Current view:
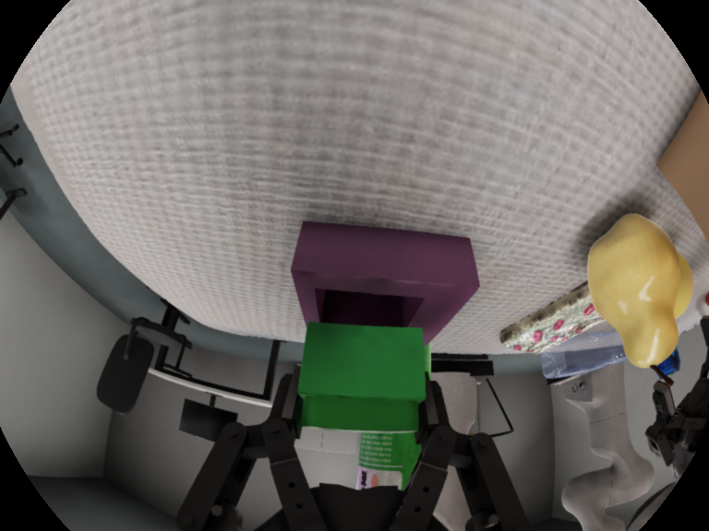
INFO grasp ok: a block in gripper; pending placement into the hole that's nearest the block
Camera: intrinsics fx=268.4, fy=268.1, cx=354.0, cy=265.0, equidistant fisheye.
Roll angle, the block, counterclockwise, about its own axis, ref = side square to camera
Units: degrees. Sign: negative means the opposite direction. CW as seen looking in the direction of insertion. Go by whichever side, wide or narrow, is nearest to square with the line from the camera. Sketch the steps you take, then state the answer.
Across its leading end, its midline runs from (313, 341) to (411, 347)
Square to the camera, that would run from (313, 342) to (411, 346)
So it's rolled about 2° clockwise
=> -2
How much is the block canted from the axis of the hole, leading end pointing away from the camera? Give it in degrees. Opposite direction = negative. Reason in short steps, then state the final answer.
If it were straight, the block would be seen about 73° from end-on
It's seen about 69° from end-on
Its rear end leans 73 - 69 = 4° toward the camera, so its leading end points away from the camera
=> +4
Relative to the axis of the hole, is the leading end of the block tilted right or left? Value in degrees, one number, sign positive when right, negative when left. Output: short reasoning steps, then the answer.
Leading end at (362, 345)
50 mm back along its center line: (358, 426)
If it were straight, that would be at (356, 426)
The difference has a component of 1.8 px right
At about 1.8 px/mm, that's 1.8 / 1.8 = 1.0 mm
Its rear end leans asin(1.0 / 50) = 1° that way, so its leading end points left
=> -1
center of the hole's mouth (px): (365, 315)
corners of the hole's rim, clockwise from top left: (314, 288), (425, 297), (402, 333), (320, 326)
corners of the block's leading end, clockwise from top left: (307, 321), (422, 327), (402, 360), (318, 356)
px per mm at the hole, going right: 1.5
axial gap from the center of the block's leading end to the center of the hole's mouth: 20.6 mm
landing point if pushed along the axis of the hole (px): (364, 315)
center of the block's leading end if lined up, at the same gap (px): (363, 345)
